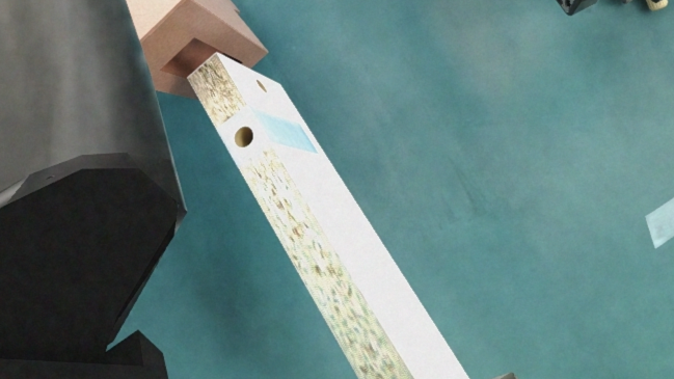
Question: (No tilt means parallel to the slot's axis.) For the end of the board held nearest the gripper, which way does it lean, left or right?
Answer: left
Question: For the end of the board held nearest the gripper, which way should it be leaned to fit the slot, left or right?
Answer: right
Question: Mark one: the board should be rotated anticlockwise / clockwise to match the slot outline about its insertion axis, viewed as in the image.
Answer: clockwise
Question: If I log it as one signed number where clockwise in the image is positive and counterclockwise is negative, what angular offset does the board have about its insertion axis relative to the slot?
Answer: -6°
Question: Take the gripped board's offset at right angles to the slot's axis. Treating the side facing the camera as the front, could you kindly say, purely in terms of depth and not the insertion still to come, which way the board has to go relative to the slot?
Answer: Toward the front
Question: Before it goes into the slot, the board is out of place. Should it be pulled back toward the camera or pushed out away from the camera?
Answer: Pulled back
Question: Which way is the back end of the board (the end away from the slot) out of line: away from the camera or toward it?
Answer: Toward it
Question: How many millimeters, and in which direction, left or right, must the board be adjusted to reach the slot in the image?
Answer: 6.5 mm, left
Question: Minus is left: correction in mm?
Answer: -6.5 mm
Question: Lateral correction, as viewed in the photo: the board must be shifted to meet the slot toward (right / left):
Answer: Left
